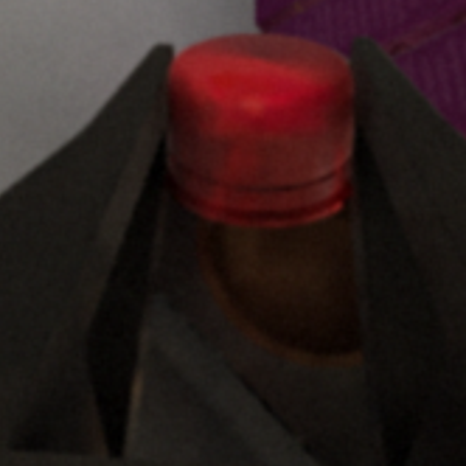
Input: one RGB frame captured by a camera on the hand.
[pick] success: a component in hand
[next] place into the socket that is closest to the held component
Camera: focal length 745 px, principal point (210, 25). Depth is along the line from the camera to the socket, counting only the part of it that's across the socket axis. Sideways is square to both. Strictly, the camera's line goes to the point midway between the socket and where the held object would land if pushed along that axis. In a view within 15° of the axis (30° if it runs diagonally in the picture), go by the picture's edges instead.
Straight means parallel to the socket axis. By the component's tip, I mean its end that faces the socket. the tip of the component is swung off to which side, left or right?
right

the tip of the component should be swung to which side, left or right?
left

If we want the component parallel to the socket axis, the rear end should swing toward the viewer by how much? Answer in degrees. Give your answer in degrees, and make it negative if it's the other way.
20

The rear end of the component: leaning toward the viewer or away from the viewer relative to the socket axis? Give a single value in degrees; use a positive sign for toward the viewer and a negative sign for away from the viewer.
-20

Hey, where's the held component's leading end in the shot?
(259, 174)

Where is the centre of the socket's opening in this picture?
(310, 248)

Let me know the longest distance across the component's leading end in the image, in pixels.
195 px

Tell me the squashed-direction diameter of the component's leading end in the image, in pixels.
99 px

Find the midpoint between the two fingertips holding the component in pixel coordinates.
(260, 66)

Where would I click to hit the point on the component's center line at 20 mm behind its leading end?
(261, 64)

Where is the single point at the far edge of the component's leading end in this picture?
(294, 135)

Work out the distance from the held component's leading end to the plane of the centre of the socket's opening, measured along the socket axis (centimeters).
1.7 cm

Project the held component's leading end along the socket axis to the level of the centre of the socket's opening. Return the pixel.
(237, 226)

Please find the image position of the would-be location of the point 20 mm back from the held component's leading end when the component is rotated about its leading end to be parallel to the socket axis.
(289, 99)
